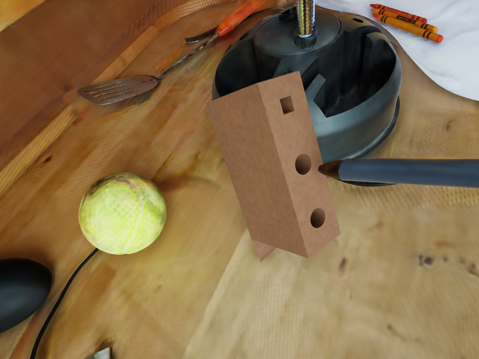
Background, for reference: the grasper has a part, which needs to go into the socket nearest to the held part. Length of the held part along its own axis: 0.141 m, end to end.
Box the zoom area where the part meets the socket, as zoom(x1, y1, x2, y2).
zoom(260, 110, 400, 250)
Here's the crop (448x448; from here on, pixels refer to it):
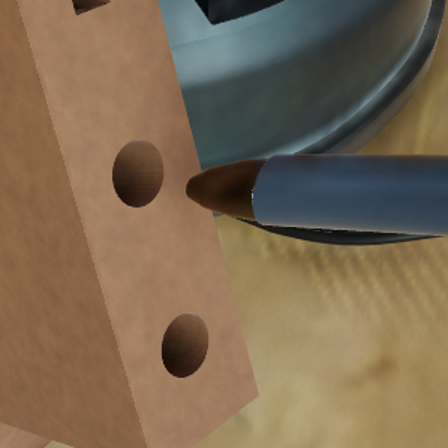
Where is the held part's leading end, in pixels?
[190, 188]
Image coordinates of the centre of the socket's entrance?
[138, 173]
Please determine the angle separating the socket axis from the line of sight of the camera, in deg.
45
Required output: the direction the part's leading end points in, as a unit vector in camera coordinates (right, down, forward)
[-0.68, -0.05, 0.74]
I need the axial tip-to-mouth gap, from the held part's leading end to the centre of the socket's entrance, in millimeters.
8.9
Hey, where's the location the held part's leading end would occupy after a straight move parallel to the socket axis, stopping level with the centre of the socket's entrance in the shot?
[144, 188]
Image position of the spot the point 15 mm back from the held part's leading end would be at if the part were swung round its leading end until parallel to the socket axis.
[279, 188]
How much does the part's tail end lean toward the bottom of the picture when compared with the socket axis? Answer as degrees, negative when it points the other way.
+1
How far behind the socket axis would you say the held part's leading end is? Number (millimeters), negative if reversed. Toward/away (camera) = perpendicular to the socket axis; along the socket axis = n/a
+1.3
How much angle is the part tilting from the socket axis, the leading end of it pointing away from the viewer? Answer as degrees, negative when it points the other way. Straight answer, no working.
-9
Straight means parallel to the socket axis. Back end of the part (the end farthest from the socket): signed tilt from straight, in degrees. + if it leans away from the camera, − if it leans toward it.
9°
